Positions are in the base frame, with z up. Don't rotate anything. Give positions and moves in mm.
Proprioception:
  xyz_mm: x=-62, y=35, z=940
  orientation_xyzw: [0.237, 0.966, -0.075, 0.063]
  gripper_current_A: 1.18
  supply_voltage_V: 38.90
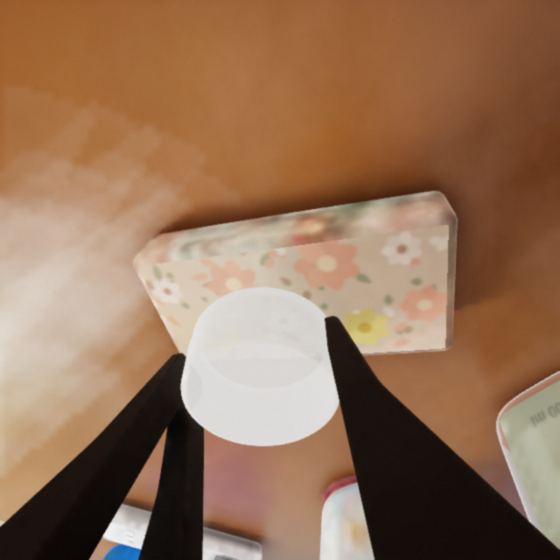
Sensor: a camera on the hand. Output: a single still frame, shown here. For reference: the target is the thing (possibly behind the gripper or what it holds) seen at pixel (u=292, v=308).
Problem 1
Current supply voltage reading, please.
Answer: 38.90 V
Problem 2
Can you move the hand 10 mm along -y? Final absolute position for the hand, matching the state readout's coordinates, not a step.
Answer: x=-62, y=25, z=940
